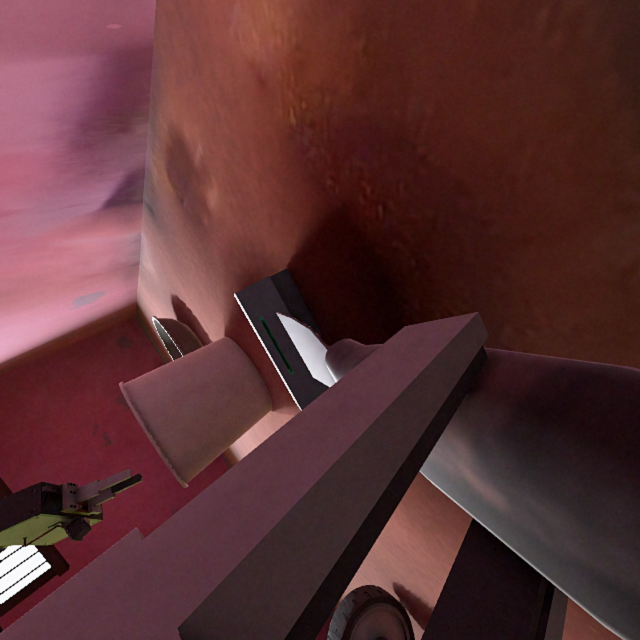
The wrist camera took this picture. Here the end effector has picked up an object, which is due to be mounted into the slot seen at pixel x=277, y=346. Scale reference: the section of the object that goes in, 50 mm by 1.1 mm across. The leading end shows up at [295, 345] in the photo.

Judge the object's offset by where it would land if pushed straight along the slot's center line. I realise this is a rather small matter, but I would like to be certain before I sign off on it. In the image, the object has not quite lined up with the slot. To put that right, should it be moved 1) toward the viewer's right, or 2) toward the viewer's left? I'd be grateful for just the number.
2

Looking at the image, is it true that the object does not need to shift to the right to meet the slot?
Yes
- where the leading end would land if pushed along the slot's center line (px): [279, 337]
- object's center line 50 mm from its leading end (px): [316, 355]

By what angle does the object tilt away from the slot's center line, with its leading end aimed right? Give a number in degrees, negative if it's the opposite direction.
0

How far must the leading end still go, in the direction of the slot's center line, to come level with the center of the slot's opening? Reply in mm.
Hard to tell from nearly end-on: probably 64 to 92 mm. A side view would settle it.

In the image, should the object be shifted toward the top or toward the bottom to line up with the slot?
Toward the bottom

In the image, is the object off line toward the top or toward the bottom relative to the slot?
Toward the top
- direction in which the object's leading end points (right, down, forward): [-0.28, -0.02, 0.96]
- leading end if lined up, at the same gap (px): [293, 357]

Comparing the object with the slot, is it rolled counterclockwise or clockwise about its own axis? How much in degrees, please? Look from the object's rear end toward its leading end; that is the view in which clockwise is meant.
counterclockwise, 1 deg
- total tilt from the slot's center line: 0 deg
